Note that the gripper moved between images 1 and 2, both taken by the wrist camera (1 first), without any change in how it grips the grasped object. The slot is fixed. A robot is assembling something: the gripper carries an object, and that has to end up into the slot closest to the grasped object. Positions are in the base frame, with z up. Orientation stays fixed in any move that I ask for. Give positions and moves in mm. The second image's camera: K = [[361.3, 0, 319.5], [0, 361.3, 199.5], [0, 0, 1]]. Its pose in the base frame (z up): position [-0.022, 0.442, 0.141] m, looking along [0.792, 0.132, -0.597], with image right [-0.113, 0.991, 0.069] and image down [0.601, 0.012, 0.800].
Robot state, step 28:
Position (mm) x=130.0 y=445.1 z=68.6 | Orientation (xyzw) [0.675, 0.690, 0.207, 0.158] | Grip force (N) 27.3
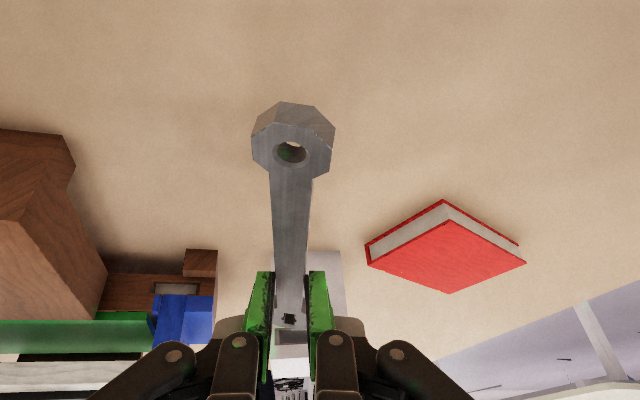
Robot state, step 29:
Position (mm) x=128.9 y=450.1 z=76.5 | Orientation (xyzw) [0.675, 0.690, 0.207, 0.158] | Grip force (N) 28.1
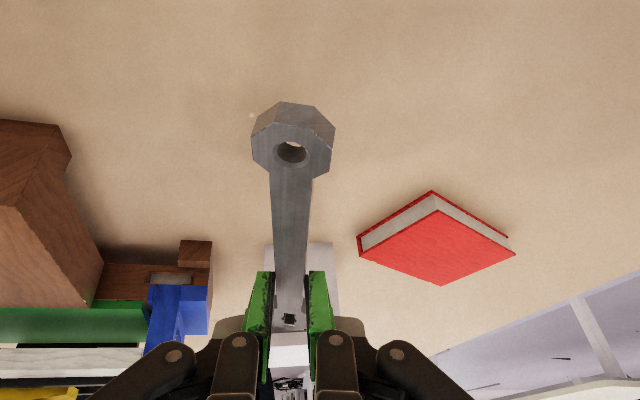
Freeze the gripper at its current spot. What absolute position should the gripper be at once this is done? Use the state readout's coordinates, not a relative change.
x=128.9 y=450.1 z=76.5

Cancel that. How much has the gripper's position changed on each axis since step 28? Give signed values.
x=-1.1 y=5.0 z=7.9
